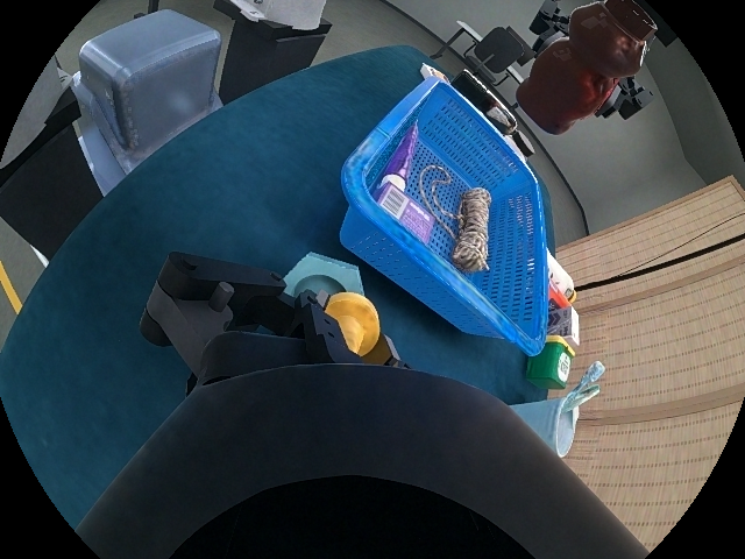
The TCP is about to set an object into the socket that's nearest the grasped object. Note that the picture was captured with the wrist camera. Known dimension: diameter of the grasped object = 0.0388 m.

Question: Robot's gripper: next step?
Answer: Shift the object 21 mm left. Then guide it straight in.
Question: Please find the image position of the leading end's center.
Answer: [347, 320]
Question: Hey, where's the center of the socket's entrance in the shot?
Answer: [319, 305]
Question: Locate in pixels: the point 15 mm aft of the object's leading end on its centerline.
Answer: [346, 329]
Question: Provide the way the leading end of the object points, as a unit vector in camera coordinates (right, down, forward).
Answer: [-0.03, -0.21, 0.98]
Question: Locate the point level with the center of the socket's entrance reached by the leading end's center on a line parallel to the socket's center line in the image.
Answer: [348, 315]
